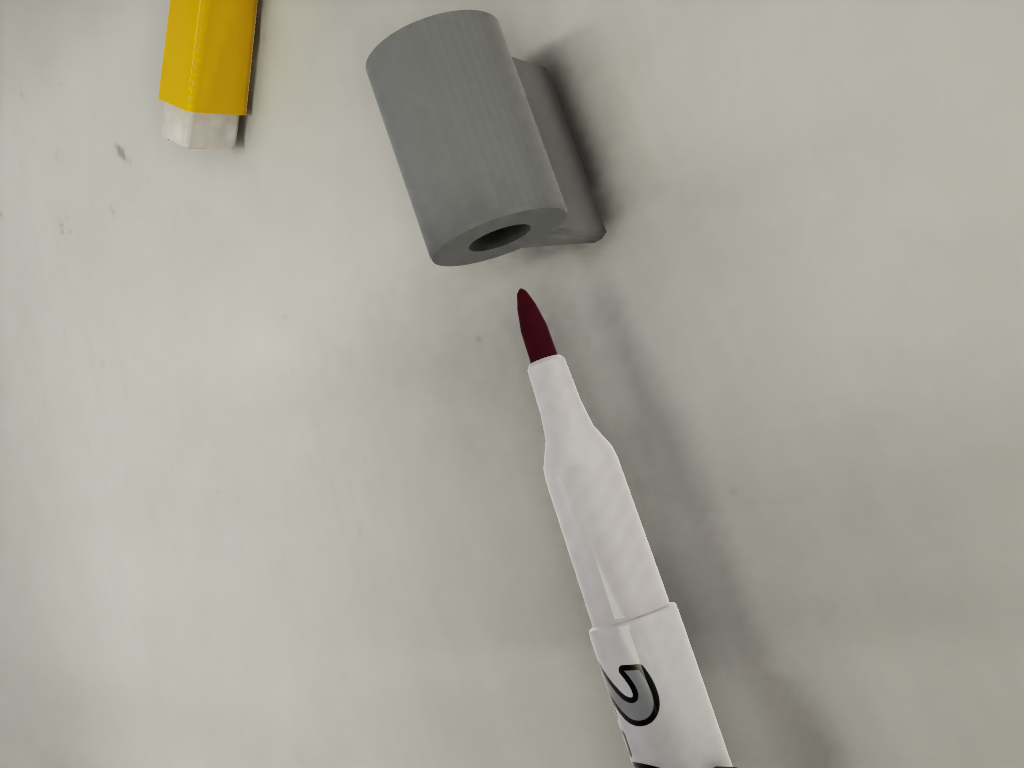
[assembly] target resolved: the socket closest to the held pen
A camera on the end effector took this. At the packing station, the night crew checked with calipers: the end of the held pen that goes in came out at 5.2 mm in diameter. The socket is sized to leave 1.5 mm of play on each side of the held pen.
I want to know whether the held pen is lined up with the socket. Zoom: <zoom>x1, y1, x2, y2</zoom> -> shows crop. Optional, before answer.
<zoom>370, 130, 740, 500</zoom>
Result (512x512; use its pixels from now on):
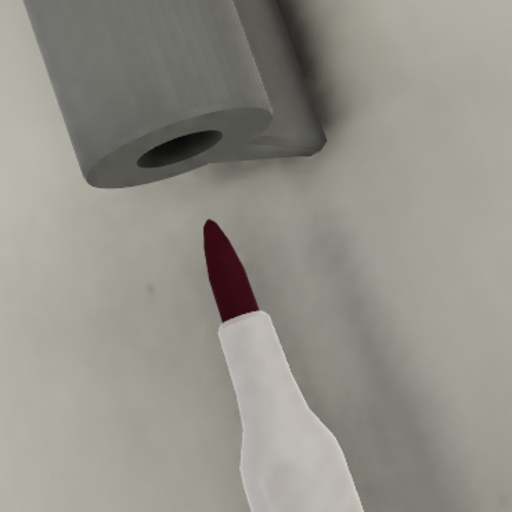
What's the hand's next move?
Shift the held pen 5.3 mm away from the camera. Then slide it straight in.
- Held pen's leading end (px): [208, 219]
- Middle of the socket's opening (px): [179, 149]
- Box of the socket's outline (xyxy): [136, 130, 222, 168]
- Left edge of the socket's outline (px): [136, 164]
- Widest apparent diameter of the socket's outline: 91 px
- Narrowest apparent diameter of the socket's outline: 23 px
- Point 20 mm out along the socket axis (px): [253, 358]
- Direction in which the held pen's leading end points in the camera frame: [-0.31, -0.94, 0.14]
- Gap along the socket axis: 8.1 mm
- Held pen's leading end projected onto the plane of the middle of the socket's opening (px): [177, 133]
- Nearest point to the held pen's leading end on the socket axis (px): [209, 232]
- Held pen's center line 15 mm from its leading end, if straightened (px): [265, 383]
